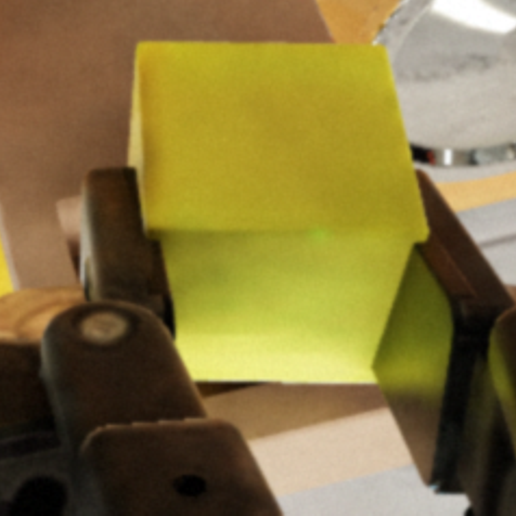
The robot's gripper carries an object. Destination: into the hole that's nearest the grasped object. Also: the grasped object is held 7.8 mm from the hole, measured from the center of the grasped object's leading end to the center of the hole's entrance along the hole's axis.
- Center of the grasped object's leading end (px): (244,286)
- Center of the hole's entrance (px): (207,275)
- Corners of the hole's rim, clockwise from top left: (54,201), (288,146), (376,356), (117,418)
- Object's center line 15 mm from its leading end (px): (258,211)
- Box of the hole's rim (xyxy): [54, 146, 376, 418]
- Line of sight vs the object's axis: 37°
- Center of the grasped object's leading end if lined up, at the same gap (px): (210,246)
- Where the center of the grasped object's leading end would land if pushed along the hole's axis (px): (240,314)
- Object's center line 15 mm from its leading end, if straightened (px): (252,226)

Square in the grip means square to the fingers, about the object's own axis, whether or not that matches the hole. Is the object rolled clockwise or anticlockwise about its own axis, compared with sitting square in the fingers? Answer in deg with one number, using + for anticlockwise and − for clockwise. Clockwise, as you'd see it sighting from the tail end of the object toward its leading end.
-1

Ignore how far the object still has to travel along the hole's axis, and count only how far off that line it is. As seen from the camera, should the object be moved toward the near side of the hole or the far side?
far

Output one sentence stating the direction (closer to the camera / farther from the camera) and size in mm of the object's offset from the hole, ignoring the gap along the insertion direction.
The object is 5.2 mm closer to the camera.

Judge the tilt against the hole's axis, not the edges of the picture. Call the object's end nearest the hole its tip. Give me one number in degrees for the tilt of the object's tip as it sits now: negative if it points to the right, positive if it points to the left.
+2°

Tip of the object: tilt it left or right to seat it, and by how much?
Right by 2°

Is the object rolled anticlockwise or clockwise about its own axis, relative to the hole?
Clockwise

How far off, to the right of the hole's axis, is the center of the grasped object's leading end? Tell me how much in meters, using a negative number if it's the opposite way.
+0.0049

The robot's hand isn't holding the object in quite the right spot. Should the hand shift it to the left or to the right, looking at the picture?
It should shift it to the left.

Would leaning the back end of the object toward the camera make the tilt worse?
No

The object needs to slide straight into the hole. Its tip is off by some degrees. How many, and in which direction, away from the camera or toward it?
9 degrees, toward the camera.

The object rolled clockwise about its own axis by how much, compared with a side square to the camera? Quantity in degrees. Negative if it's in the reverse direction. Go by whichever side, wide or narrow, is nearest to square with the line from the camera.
-13
